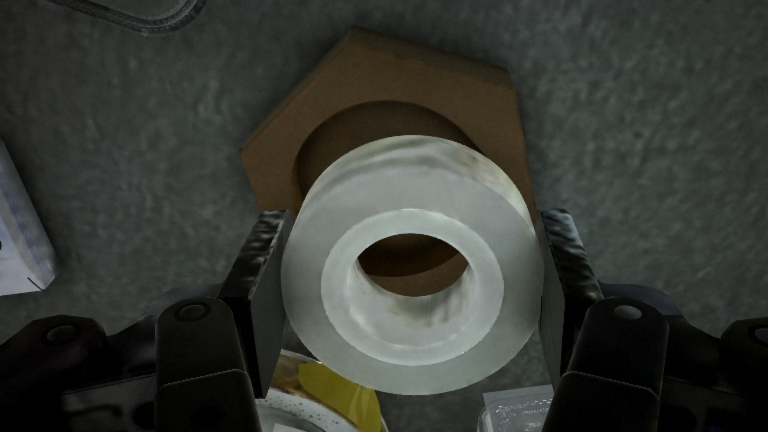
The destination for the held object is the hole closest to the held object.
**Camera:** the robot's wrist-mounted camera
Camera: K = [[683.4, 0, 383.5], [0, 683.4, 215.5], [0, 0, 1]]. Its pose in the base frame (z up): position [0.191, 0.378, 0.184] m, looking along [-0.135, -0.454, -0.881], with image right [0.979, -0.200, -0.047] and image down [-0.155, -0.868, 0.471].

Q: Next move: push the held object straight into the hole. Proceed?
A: Not yet. Swing the held object's tail end 3 degrees farther from the camera, pivoting on its leading end. Move the held object 7.0 mm left and 4.3 mm farther from the camera. Then push it straight in.
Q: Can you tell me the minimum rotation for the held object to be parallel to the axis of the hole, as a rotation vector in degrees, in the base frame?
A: [3, 0, 0]
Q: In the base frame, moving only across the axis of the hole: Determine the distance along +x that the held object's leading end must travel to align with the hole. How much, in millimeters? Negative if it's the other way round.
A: -7.8
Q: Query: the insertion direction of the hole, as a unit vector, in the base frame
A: [0.00, 0.00, -1.00]
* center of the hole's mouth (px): [392, 194]
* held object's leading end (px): [418, 246]
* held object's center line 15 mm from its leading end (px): [417, 280]
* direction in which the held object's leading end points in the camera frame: [0.06, -0.42, 0.90]
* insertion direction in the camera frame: [0.05, -0.47, 0.88]
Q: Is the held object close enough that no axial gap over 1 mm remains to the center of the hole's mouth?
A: no
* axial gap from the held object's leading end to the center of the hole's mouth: 34.5 mm
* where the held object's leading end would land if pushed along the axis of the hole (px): [418, 181]
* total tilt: 3 degrees
